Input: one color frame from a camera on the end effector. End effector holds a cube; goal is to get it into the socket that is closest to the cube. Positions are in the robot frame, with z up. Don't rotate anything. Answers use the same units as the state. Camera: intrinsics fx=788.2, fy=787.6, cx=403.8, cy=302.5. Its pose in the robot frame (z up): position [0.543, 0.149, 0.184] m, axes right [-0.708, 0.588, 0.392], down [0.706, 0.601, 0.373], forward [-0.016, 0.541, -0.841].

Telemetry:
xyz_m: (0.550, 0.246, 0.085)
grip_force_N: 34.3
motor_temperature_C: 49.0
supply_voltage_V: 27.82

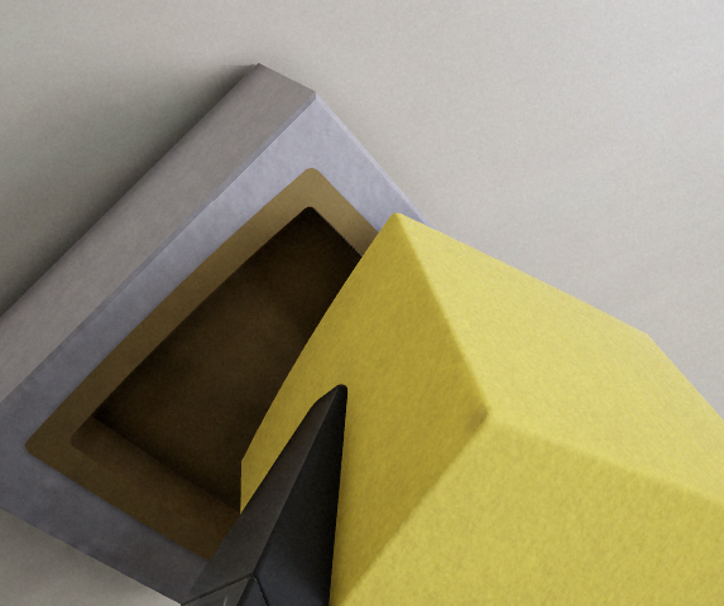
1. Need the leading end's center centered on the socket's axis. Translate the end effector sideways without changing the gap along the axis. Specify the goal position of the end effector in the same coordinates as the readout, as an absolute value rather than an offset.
(0.573, 0.232, 0.085)

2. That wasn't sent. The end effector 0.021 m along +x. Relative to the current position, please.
(0.021, 0.000, 0.000)
